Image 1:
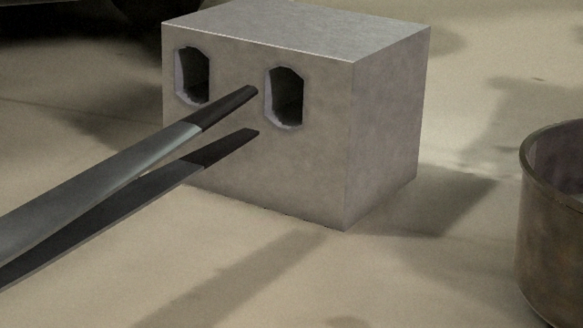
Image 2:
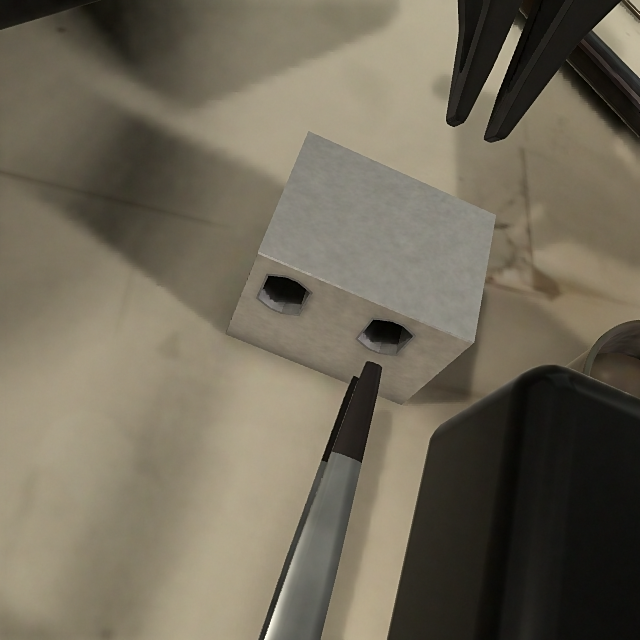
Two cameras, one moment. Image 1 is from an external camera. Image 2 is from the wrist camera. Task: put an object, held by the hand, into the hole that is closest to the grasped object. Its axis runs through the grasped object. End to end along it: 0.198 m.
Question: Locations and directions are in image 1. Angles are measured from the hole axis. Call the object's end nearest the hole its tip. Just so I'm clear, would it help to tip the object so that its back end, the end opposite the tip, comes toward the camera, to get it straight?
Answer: Yes
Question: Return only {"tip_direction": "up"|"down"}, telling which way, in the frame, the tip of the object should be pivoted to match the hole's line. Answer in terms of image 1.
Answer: {"tip_direction": "down"}
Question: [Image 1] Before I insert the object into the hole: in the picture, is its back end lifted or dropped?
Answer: Dropped
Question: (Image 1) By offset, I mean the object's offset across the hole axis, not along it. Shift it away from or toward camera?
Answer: Toward
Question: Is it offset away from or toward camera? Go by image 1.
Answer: Away
